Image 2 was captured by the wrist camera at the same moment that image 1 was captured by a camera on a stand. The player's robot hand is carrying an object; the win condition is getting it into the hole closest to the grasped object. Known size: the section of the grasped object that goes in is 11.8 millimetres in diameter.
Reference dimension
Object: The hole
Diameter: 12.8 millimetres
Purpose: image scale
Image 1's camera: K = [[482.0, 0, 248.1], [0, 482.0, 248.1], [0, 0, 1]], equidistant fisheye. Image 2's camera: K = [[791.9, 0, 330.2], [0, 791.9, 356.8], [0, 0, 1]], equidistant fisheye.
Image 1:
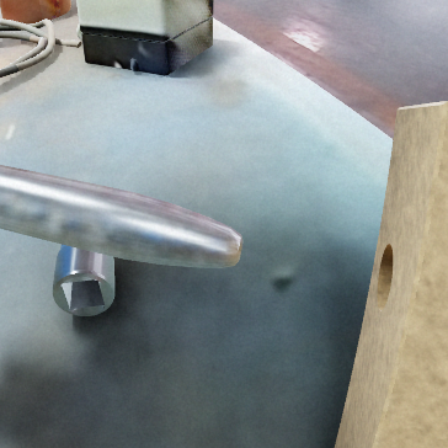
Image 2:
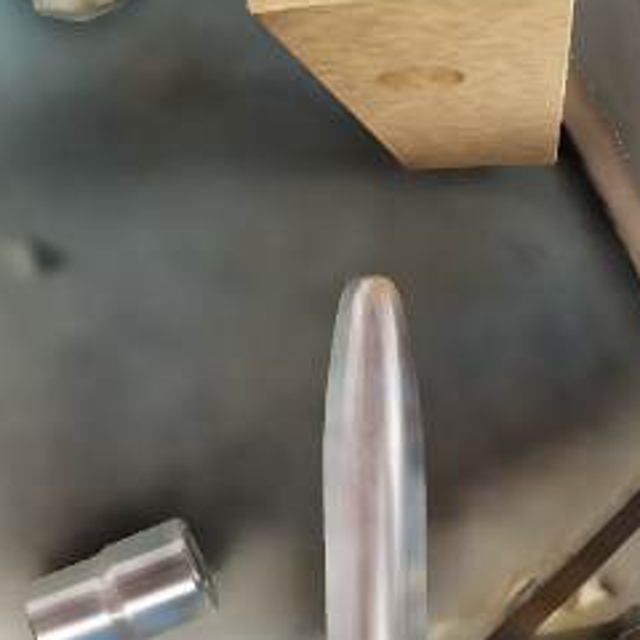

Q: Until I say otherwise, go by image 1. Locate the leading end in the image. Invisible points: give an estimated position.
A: (241, 251)
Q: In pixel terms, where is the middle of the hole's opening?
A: (384, 277)
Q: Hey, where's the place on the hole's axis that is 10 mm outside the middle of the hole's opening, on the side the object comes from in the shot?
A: (333, 270)
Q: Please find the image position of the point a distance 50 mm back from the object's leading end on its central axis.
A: (27, 202)
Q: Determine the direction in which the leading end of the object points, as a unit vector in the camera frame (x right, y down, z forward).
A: [0.97, 0.22, -0.04]
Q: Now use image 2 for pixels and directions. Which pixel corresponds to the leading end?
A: (369, 278)
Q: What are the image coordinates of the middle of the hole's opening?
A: (420, 79)
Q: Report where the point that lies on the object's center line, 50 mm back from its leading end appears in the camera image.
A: (374, 621)
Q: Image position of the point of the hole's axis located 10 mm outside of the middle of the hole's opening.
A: (423, 146)
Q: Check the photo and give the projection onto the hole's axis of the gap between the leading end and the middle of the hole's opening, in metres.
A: 0.0286 m
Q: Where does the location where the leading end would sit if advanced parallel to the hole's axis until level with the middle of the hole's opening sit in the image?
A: (364, 85)
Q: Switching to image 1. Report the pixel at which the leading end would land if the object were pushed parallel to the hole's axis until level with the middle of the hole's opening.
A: (377, 268)
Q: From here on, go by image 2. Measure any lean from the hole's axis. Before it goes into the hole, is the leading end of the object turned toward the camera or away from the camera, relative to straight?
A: away
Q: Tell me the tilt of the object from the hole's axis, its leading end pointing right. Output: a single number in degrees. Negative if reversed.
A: 0
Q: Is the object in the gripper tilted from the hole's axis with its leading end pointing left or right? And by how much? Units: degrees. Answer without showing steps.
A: 0 degrees
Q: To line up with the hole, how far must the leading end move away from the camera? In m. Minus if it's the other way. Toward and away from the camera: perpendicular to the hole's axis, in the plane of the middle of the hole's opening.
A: -0.0023
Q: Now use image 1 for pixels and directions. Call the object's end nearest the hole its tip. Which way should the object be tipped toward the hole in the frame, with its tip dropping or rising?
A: rising
